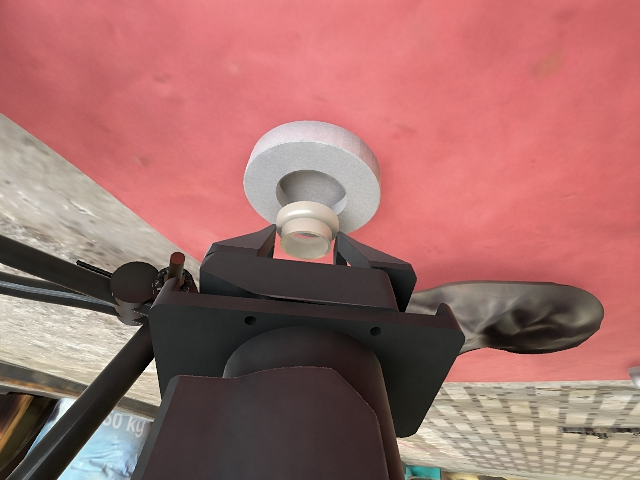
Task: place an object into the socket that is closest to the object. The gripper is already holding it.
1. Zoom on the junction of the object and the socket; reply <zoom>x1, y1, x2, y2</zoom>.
<zoom>210, 150, 360, 300</zoom>
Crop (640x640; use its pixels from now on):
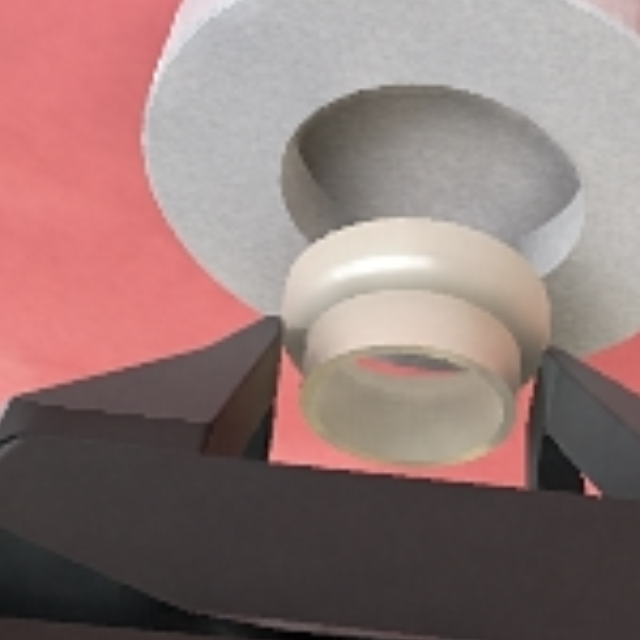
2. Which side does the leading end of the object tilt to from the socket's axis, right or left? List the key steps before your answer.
Leading end at [416, 306]
10 mm back along its center line: [412, 362]
If it were straight, that would be at [406, 361]
The difference has a component of 5.3 px right
At about 7.16 px/mm, that's 5.3 / 7.16 = 0.7 mm
Its rear end leans asin(0.7 / 10) = 4° that way, so its leading end points left
Final answer: left
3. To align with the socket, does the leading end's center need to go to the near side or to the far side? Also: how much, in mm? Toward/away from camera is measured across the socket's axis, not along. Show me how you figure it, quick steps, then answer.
Leading end at [416, 306], socket at [431, 200]
Gap along the axis ≈ 8.7 mm
Pushed straight in, it lands at [424, 261]
Its miss has a component of 60.7 px to the far side
Scale that way ≈ 4.65 px/mm
Offset = 60.7 / 4.65 = 13.1 mm
Final answer: 13.1 mm to the near side
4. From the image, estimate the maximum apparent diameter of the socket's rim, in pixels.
307
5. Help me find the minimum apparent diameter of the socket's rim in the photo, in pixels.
211
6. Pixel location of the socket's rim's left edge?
[279, 172]
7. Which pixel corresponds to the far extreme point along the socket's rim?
[414, 296]
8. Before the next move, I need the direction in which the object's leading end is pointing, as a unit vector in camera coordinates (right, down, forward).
[0.04, -0.82, 0.58]
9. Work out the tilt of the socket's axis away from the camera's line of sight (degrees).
47
